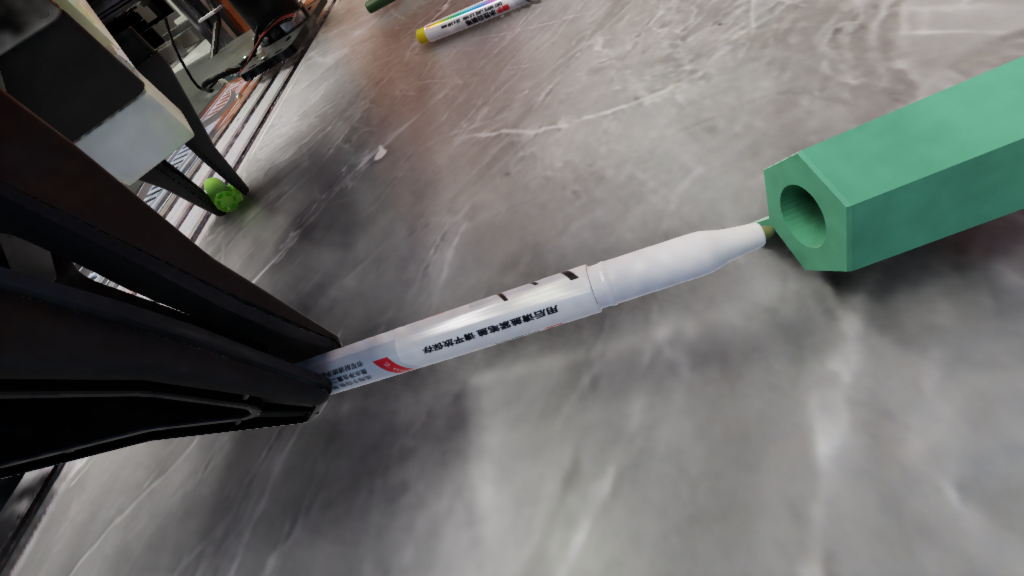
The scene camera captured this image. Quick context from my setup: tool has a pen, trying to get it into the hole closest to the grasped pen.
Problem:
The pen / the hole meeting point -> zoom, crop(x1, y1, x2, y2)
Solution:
crop(580, 110, 880, 410)
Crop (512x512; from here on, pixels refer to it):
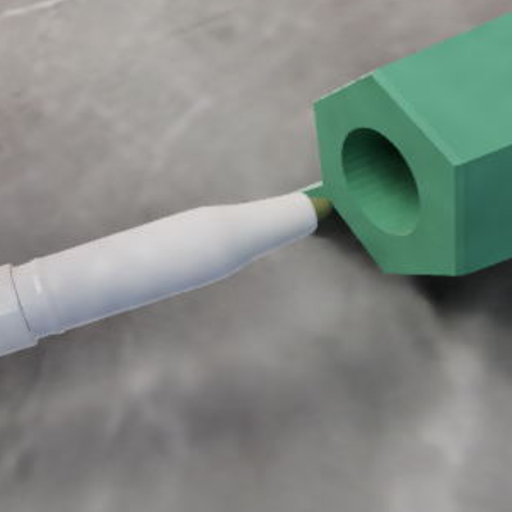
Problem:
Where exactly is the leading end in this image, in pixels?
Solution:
(332, 203)
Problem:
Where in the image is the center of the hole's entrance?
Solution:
(378, 182)
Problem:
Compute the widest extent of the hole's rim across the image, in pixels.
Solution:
117 px
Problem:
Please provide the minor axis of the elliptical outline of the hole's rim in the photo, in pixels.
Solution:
64 px
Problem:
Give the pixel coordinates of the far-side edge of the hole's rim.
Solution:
(350, 193)
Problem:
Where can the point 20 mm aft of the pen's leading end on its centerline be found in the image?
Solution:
(132, 268)
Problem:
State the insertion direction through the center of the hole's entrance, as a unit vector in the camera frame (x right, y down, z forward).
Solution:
[0.91, -0.38, -0.18]
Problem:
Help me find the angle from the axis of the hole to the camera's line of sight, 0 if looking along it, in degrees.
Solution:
64°
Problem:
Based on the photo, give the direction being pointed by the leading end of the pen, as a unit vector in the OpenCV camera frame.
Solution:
[0.91, -0.31, -0.29]
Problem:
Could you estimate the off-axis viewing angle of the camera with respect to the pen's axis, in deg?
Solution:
73°
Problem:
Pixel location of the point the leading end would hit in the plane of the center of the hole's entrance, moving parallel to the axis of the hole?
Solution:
(366, 190)
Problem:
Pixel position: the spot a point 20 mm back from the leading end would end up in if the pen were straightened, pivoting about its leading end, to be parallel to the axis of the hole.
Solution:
(139, 279)
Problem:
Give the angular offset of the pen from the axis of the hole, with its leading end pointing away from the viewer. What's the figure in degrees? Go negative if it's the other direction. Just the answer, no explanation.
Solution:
-6
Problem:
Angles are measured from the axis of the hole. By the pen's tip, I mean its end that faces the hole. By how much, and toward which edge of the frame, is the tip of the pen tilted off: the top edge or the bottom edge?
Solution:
4° toward the bottom edge
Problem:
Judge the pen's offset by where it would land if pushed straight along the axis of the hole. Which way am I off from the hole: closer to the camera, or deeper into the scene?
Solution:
Deeper into the scene.
